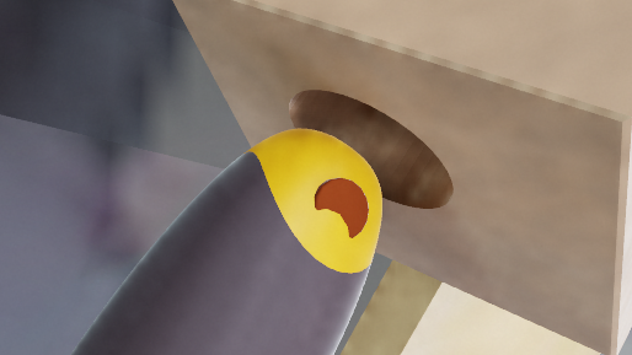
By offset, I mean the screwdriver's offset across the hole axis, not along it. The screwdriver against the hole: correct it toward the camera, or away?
away
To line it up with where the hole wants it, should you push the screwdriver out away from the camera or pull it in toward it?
Push out
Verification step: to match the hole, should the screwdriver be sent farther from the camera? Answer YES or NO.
YES
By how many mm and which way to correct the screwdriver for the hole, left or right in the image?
4 mm right
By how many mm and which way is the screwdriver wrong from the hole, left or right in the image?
4 mm left
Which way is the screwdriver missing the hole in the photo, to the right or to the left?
It's missing it to the left.
